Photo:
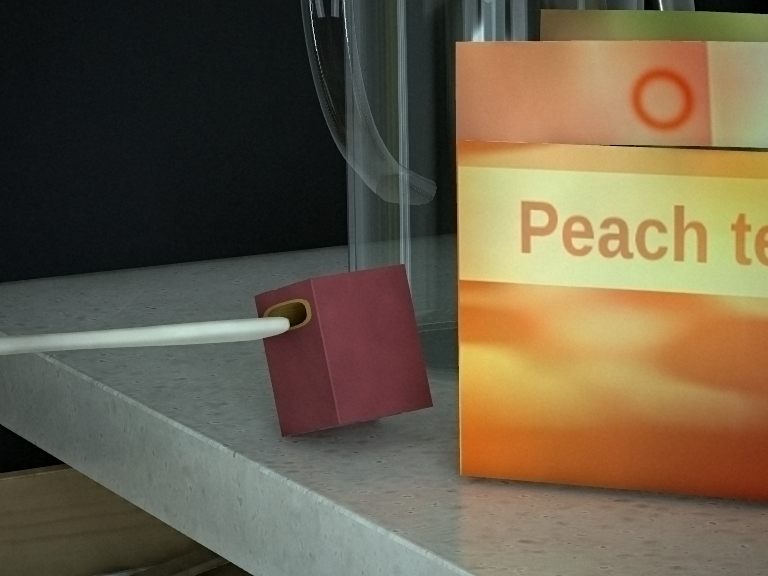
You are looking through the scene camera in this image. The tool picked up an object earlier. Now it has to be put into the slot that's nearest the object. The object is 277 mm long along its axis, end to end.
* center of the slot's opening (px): [287, 316]
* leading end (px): [270, 328]
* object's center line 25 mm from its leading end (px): [216, 331]
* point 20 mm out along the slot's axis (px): [235, 324]
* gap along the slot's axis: 7.4 mm
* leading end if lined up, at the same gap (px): [268, 319]
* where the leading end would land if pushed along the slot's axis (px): [289, 325]
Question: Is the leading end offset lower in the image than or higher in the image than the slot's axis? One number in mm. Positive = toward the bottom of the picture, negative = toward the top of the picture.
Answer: 3.1
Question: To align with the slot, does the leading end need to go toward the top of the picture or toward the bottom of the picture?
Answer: up
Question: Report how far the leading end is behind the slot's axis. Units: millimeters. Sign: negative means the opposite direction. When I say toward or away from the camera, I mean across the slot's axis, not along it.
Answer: -0.3
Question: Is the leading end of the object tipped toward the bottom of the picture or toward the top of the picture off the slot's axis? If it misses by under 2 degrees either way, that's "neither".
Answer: down
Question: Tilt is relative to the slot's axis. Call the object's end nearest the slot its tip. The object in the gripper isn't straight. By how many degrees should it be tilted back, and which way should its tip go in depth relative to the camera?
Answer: 14°, tip toward the camera
